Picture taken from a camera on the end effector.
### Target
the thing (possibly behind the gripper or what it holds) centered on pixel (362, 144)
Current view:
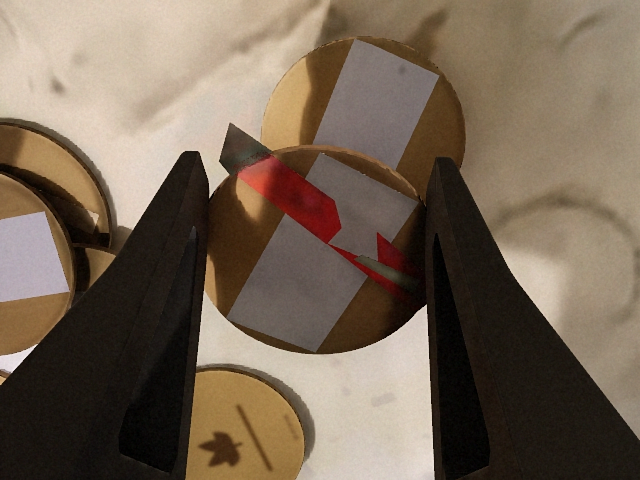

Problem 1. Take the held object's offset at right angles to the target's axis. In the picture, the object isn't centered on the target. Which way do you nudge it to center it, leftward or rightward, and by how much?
Rightward, 11.4 mm
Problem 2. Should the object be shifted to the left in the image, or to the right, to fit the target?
It should be shifted to the right.
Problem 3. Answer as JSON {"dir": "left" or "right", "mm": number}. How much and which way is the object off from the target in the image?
{"dir": "left", "mm": 11.4}
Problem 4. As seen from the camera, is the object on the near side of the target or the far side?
far
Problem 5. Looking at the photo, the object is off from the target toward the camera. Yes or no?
No
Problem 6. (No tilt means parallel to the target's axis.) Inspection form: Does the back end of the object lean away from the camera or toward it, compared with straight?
The back end leans 8° away from the camera.
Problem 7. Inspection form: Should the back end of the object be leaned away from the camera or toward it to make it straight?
The back end should be leaned 8° toward the camera.
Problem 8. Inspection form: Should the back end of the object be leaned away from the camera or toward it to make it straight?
The back end should be leaned 8° toward the camera.
